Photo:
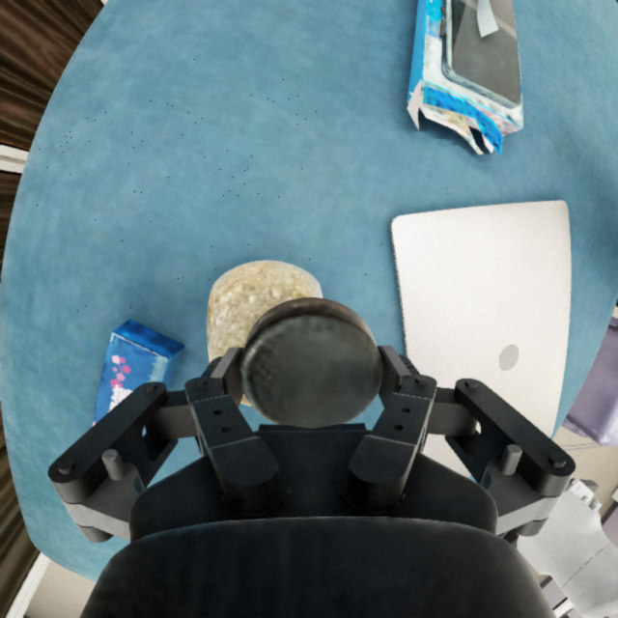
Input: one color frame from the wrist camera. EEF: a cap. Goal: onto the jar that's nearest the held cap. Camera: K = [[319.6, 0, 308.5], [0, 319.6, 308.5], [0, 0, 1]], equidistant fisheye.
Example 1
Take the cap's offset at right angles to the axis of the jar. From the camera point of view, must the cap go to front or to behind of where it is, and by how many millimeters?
To behind, 4.5 mm

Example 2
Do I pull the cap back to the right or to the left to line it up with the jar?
left

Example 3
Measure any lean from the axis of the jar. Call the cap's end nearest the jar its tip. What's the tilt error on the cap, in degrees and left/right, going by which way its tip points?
6.7° right

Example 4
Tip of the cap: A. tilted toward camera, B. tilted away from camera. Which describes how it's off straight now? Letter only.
A

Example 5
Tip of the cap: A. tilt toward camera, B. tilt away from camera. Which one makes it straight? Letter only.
B

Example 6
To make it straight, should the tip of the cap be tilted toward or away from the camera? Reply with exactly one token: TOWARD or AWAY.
AWAY
